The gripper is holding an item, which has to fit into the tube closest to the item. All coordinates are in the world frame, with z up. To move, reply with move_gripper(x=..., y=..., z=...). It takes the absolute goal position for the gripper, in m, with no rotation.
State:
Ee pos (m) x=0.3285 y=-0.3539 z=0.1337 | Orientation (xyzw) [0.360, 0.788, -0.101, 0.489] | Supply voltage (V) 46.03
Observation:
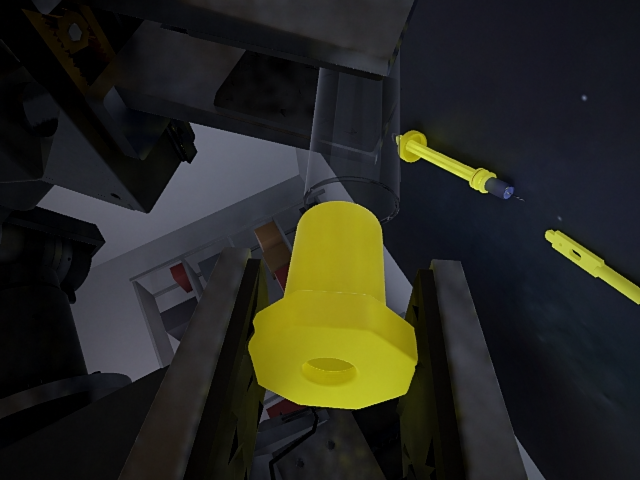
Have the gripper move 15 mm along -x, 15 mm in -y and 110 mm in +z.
move_gripper(x=0.3135, y=-0.3689, z=0.2437)
